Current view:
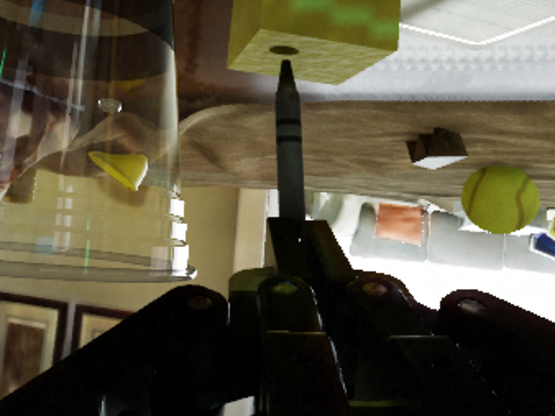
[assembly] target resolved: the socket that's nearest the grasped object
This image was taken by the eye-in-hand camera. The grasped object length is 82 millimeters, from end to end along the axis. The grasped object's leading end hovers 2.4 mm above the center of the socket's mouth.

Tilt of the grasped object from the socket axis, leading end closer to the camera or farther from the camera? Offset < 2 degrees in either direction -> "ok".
farther
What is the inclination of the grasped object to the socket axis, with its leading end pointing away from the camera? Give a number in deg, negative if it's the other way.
8.4
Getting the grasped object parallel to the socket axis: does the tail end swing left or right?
left
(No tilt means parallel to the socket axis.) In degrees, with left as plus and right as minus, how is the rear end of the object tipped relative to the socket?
-6.3°
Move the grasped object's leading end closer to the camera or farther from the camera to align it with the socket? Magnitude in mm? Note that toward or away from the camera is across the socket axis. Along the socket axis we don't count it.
1.7 mm closer
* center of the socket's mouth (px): [284, 50]
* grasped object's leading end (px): [285, 59]
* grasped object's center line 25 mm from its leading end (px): [288, 131]
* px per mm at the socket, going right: 3.1
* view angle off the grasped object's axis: 63.9 degrees
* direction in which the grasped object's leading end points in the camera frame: [0.00, -0.95, 0.30]
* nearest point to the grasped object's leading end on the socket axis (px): [283, 57]
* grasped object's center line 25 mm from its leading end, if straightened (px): [279, 134]
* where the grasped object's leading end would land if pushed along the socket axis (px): [286, 52]
